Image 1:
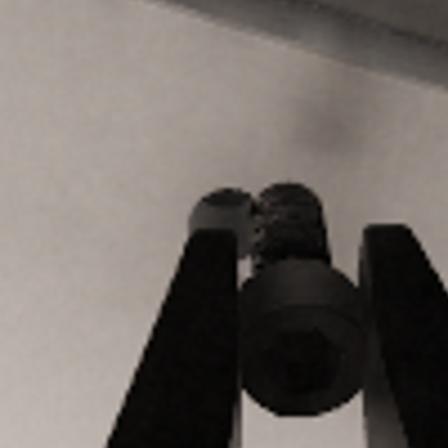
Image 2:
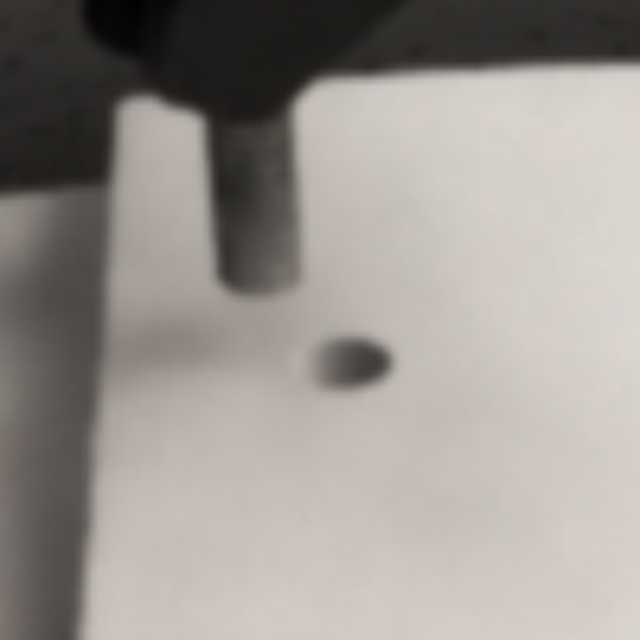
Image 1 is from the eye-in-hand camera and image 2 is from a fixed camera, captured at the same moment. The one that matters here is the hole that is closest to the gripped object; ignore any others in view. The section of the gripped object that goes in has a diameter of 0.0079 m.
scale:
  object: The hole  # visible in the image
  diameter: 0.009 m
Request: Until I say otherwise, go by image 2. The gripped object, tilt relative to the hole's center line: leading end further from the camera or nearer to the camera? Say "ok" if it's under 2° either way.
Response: ok
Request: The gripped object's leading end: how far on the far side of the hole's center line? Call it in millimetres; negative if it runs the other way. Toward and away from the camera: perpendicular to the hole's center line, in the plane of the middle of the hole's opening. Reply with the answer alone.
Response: 3.7
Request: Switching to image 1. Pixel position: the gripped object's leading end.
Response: (285, 212)
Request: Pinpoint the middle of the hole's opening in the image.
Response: (229, 226)
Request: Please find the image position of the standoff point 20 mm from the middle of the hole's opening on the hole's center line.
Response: (234, 316)
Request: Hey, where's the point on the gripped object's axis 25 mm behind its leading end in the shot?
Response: (300, 342)
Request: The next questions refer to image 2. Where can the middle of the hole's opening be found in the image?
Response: (342, 361)
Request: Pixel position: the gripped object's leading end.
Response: (260, 277)
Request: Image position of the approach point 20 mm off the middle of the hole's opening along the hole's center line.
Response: (327, 163)
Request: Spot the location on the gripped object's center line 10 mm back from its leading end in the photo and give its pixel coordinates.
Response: (253, 179)
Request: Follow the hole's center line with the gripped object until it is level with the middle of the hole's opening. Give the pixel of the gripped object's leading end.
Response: (267, 346)
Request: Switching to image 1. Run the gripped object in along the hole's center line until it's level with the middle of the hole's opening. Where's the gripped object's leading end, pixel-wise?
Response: (281, 183)
